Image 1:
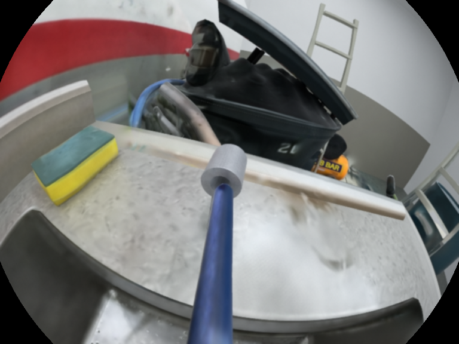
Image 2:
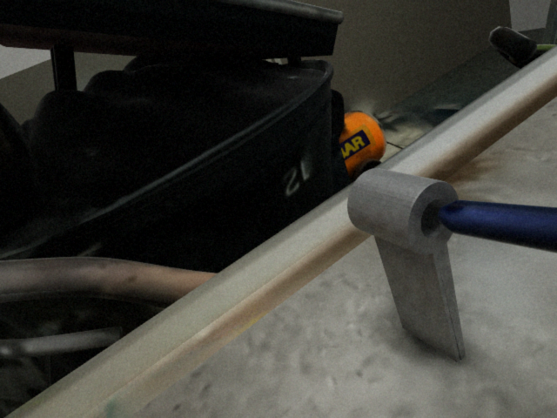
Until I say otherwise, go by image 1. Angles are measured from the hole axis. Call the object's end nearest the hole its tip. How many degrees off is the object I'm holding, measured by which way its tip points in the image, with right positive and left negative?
-8°
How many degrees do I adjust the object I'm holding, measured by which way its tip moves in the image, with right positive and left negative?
8°
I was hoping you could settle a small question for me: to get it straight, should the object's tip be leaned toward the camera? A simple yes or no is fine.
Yes
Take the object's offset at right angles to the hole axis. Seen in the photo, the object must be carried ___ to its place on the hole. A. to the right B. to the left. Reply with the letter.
B
